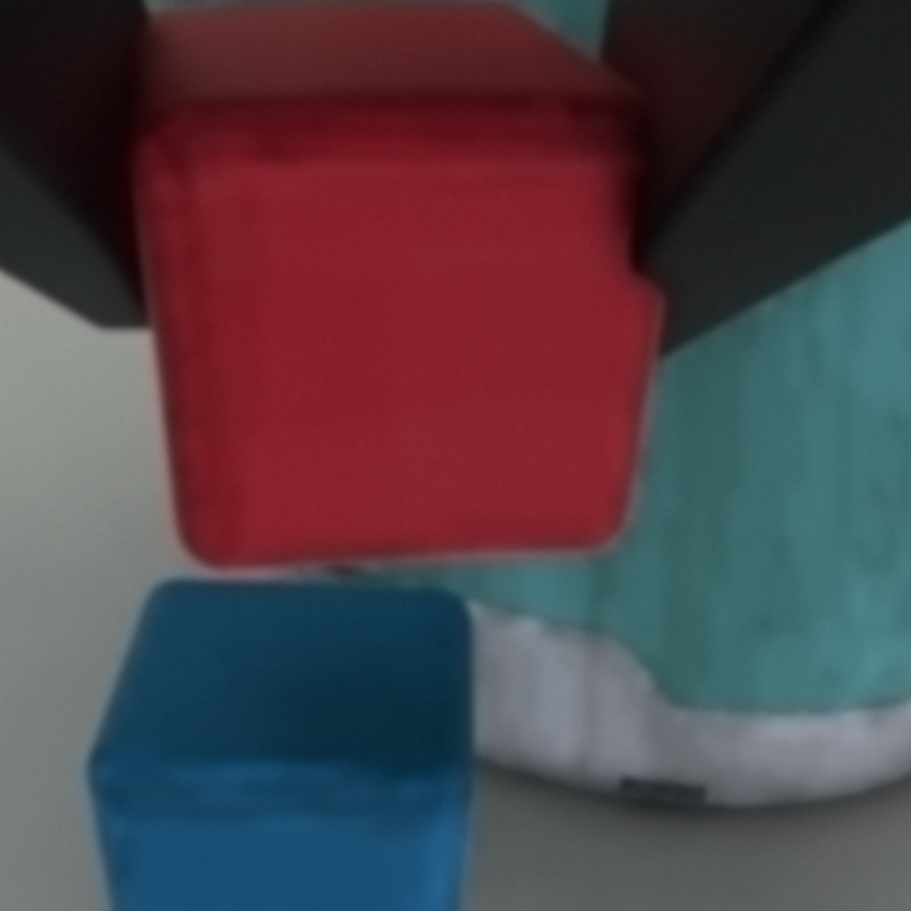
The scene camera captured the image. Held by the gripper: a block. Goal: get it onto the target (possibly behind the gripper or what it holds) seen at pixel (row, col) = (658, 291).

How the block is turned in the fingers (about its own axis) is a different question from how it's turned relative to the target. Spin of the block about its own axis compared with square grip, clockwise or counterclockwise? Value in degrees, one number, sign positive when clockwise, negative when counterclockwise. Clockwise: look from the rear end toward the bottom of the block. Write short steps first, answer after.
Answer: Across its bottom, its midline runs from (172, 466) to (562, 444)
Square in the fingers, that would run from (175, 441) to (570, 469)
So it's rolled about 14° counterclockwise
Final answer: -14
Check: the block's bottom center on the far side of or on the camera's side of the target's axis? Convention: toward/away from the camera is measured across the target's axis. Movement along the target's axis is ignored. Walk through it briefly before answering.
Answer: Bottom at (371, 451), target at (291, 658)
Gap along the axis ≈ 18.0 mm
Pushed straight on, it lands at (373, 686)
Its miss has a component of 28.8 px towards the camera
Scale that way ≈ 8.09 px/mm
Offset = 28.8 / 8.09 = 3.6 mm
Final answer: Camera's side
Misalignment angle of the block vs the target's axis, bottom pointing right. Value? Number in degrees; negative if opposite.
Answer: -1
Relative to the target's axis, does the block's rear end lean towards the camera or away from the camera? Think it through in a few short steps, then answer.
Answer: If it were straight, the block would be seen about 65° from end-on
It's seen about 58° from end-on
Its rear end leans 65 - 58 = 7° towards the camera, so its bottom points away from the camera
Final answer: Towards
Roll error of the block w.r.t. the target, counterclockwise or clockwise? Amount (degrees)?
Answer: 13 degrees counterclockwise
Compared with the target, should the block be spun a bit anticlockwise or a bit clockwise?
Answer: clockwise
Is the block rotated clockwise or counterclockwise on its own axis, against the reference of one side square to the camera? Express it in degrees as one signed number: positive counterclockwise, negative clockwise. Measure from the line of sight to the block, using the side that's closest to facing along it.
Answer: +11
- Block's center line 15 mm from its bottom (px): (371, 226)
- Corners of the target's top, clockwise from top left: (151, 568), (467, 579), (467, 779), (80, 756)
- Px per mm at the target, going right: 13.9
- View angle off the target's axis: 56 degrees
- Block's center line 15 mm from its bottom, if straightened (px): (363, 216)
